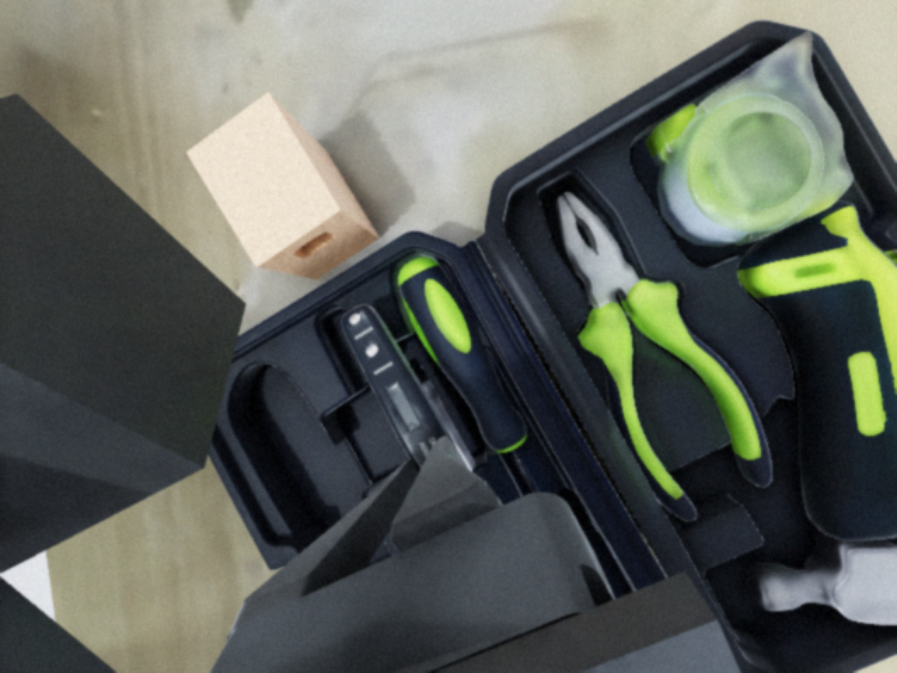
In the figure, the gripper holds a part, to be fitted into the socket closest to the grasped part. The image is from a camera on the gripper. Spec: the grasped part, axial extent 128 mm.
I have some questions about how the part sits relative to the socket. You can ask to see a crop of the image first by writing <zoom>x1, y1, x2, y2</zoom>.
<zoom>210, 200, 470, 460</zoom>
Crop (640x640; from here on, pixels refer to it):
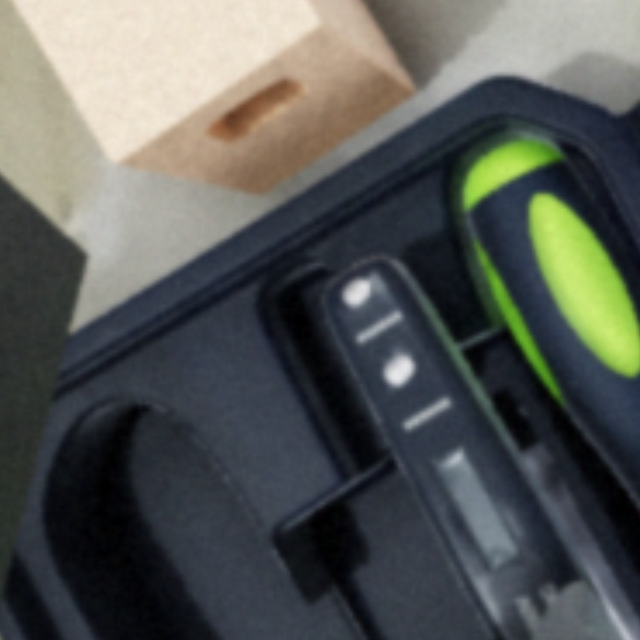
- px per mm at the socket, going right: 5.9
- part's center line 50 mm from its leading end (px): (501, 532)
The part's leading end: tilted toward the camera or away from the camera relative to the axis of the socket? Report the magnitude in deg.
away, 8.0°
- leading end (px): (355, 270)
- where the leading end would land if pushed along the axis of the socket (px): (253, 103)
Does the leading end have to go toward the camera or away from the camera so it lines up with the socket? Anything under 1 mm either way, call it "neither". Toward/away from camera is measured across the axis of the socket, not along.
away
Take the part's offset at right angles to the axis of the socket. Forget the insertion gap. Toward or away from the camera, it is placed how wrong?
Too much toward the camera
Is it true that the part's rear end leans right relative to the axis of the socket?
no
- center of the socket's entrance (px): (257, 110)
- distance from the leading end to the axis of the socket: 3.7 mm
